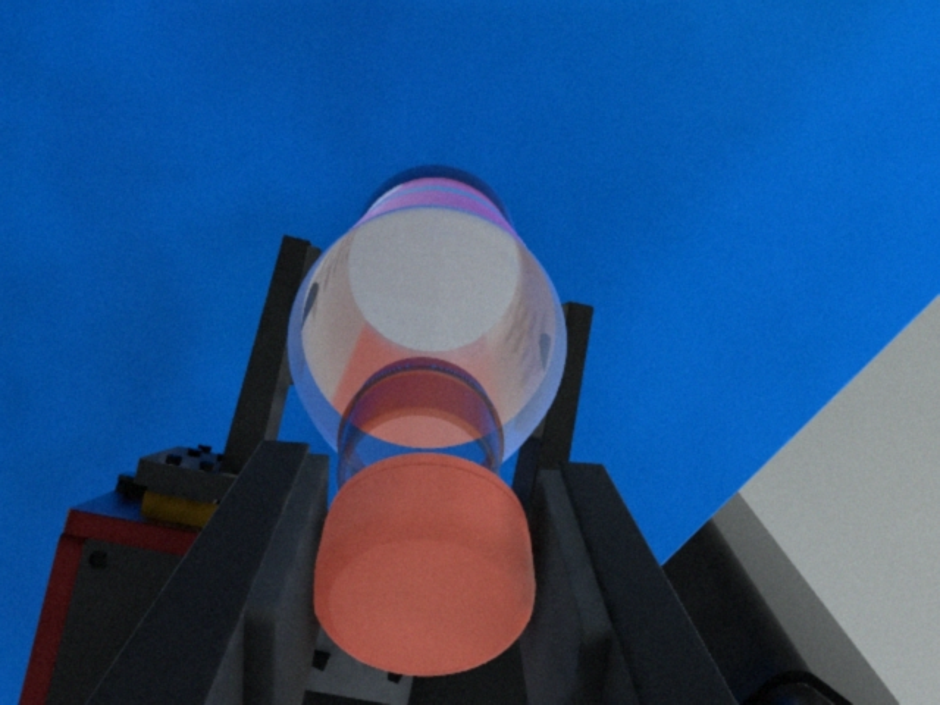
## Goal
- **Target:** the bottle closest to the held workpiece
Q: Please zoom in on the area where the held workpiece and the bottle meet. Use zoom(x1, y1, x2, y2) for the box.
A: zoom(230, 300, 570, 640)
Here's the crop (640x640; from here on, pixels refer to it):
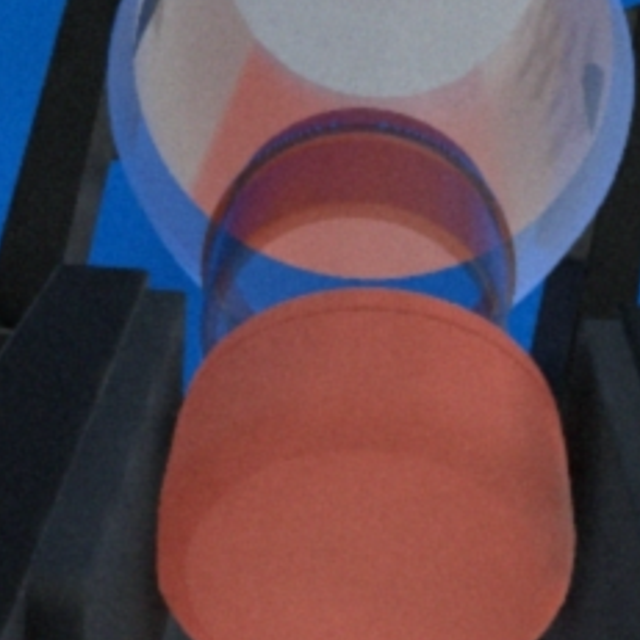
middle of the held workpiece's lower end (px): (371,433)
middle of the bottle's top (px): (354,344)
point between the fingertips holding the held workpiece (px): (371,459)
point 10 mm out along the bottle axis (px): (350,407)
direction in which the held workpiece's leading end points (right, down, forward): [-0.01, -0.49, 0.87]
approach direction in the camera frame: [-0.04, -0.31, 0.95]
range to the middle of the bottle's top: 11.9 cm
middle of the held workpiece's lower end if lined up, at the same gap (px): (351,382)
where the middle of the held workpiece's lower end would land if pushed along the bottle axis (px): (372,393)

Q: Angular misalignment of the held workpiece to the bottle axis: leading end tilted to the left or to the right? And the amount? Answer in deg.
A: 0.8 degrees right

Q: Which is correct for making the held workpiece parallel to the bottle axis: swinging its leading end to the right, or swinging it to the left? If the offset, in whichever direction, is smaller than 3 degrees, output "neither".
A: neither

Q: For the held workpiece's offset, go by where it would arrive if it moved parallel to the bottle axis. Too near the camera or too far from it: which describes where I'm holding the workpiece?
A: Too far from it.

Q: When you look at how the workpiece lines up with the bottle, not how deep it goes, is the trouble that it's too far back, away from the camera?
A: Yes

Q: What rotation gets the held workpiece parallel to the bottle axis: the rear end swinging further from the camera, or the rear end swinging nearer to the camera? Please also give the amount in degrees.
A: 11.3 degrees nearer

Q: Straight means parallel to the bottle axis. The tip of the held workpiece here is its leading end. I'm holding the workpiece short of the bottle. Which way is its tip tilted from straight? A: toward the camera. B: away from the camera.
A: A
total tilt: 11.4 degrees
